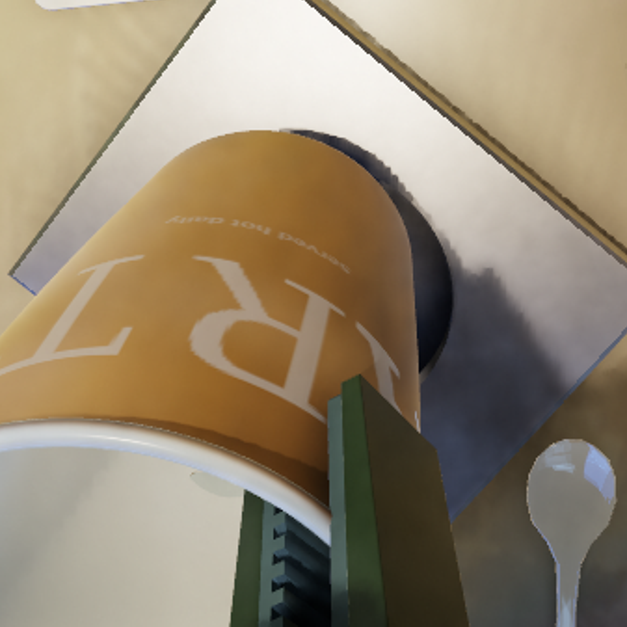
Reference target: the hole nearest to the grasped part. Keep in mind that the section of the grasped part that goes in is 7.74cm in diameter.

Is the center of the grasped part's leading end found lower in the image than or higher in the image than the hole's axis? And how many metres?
0.0149 m higher
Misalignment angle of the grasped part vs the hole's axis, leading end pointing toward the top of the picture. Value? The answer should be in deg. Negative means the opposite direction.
16.4
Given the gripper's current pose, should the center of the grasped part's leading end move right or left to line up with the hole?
Right
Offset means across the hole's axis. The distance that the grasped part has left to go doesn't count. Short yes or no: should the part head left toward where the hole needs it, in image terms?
No
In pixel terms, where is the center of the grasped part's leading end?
(274, 255)
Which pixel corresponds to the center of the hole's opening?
(316, 298)
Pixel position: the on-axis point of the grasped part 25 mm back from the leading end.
(256, 303)
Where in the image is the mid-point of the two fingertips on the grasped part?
(346, 443)
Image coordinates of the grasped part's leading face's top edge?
(262, 127)
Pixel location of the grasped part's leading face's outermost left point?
(141, 253)
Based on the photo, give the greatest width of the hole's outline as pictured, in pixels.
273
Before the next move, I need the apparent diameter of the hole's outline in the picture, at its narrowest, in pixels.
260
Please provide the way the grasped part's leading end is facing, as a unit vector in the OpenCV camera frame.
[0.05, -0.46, 0.89]
